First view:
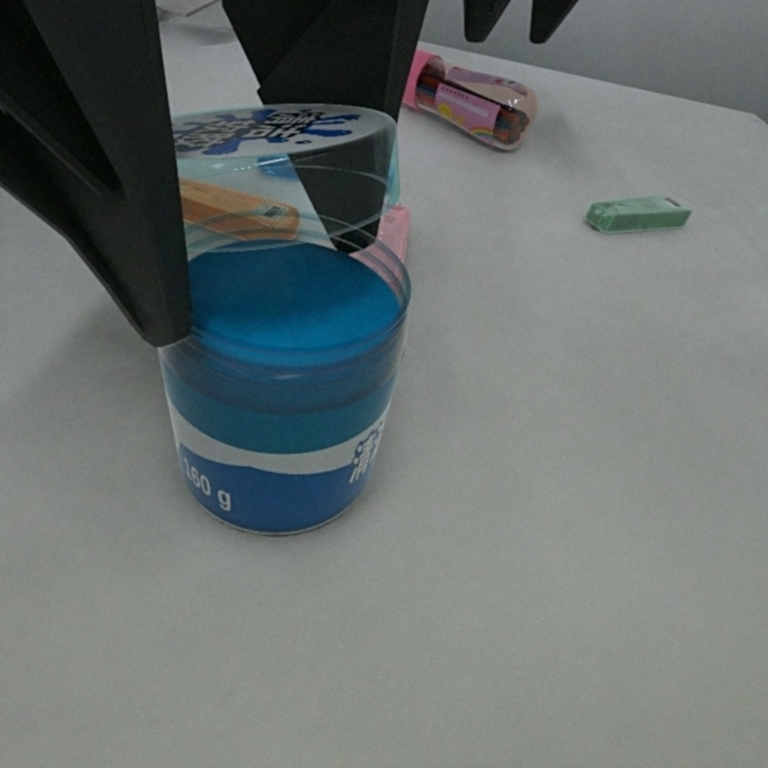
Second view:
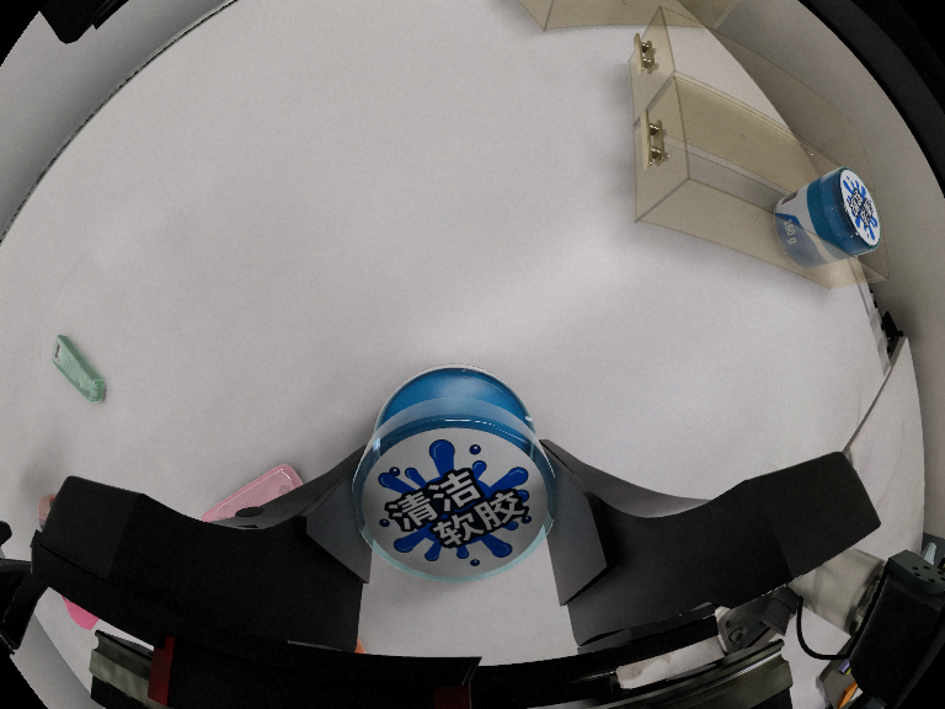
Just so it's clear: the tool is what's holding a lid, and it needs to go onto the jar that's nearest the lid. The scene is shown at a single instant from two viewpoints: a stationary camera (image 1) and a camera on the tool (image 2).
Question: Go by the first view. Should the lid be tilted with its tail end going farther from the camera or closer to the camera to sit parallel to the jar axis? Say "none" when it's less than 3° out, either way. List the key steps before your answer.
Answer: If it were straight, the lid would be seen about 64° from end-on
It's seen about 74° from end-on
Its tail end leans 74 - 64 = 10° farther from the camera, so its leading end points closer to the camera
=> closer
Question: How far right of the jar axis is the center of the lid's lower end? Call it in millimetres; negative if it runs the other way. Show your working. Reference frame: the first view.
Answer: Leading end at (262, 199), jar at (288, 268)
Gap along the axis ≈ 13.9 mm
Pushed straight on, it lands at (262, 251)
Its miss has a component of 26.9 px left
Scale that way ≈ 4.05 px/mm
Offset = 26.9 / 4.05 = 6.6 mm
=> -6.6
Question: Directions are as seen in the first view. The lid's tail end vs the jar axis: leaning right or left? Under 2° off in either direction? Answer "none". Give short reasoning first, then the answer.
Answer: Leading end at (262, 199)
10 mm back along its center line: (254, 155)
If it were straight, that would be at (262, 157)
The difference has a component of 8.2 px left
At about 4.56 px/mm, that's 8.2 / 4.56 = 1.8 mm
Its tail end leans asin(1.8 / 10) = 10° that way, so its leading end points right
=> left
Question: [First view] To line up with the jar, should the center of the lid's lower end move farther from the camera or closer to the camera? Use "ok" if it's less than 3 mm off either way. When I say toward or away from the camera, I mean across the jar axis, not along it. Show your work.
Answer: The first view: leading end at (262, 199), jar at (288, 268)
The second view: leading end at (454, 486), jar at (455, 450)
Let g be the gap along the axis, d the offset away from the first view's camera, and s the offset to the right in the first view
s ≈ -6.7 mm
In the first view it looks 15.5 mm out along the axis: 0.84 g + 0.54 d + 0.02 s = 15.5
In the second view it looks -0.4 mm across the axis (right is positive): -0.71 d - 0.7 s = -0.4
Solving: g = 14.0 mm, d = 7.2 mm
=> closer
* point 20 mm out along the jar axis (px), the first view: (292, 191)
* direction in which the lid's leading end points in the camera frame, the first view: [0.04, 0.81, 0.58]
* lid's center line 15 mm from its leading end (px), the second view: (454, 511)
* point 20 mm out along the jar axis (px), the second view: (455, 463)
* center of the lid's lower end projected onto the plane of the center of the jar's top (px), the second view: (454, 475)
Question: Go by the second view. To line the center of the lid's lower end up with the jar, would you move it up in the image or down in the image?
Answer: up
